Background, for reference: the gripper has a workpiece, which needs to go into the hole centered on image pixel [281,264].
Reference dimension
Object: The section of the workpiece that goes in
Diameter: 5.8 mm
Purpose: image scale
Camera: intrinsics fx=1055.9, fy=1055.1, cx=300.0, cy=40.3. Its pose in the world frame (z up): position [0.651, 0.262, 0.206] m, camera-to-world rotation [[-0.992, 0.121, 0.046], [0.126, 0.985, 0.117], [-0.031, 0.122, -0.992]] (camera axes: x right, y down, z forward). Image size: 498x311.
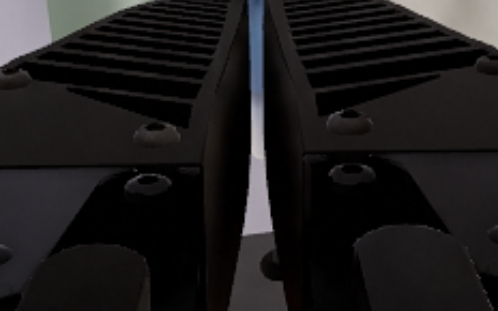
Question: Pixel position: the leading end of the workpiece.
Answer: (264, 153)
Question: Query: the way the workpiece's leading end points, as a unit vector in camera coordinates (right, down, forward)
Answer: [0.03, 0.75, 0.66]
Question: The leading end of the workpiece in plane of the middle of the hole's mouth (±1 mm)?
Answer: no
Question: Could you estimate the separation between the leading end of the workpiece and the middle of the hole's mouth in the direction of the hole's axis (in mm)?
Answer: 16.5
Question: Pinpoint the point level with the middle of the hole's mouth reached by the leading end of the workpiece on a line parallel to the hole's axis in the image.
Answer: (278, 227)
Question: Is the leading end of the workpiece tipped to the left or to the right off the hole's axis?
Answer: left
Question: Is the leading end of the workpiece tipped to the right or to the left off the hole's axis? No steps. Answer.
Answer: left
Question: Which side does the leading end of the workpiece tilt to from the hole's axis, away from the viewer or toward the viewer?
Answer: away
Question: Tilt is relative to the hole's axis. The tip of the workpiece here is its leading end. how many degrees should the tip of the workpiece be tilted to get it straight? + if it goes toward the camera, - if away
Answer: +4.6°
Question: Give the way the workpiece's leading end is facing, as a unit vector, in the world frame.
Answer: [0.10, 0.82, -0.56]
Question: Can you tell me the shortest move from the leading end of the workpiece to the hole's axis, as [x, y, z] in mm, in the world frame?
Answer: [-0.2, 3.9, 6.6]
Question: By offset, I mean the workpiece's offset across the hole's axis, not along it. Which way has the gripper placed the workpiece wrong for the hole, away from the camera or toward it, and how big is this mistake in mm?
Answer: Away from the camera, 7.6 mm.
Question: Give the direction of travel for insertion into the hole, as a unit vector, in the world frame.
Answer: [0.00, 0.86, -0.51]
